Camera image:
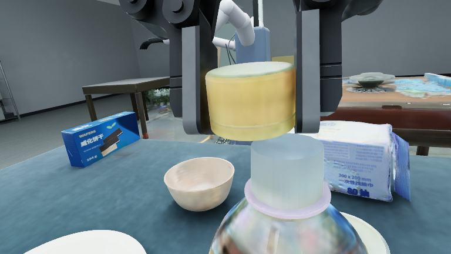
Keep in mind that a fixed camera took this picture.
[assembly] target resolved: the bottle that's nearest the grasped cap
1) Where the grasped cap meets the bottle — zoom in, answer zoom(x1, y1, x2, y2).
zoom(140, 0, 390, 250)
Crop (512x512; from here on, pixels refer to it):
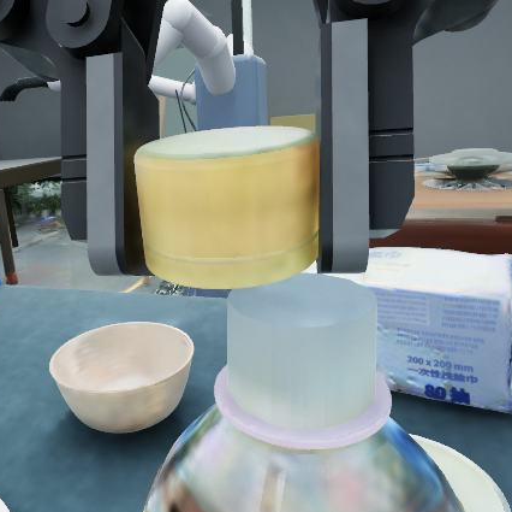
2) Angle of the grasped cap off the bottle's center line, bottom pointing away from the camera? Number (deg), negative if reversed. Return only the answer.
5
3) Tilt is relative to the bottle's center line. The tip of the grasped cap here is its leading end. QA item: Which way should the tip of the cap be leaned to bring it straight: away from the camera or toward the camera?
The tip should be leaned 5° toward the camera.
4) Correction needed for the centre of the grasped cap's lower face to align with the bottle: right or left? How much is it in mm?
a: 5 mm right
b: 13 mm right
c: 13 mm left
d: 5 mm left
b
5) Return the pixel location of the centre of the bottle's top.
(299, 295)
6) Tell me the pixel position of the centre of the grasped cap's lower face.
(230, 252)
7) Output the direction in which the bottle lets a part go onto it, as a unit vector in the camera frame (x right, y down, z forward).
[0.08, 0.95, 0.29]
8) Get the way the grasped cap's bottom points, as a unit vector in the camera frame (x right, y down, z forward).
[0.10, 0.92, 0.37]
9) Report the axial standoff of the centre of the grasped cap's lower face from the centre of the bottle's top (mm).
9
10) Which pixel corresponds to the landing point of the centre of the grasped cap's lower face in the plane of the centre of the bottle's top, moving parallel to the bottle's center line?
(232, 296)
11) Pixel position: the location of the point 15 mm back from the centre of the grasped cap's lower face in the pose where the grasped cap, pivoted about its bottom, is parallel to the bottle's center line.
(226, 172)
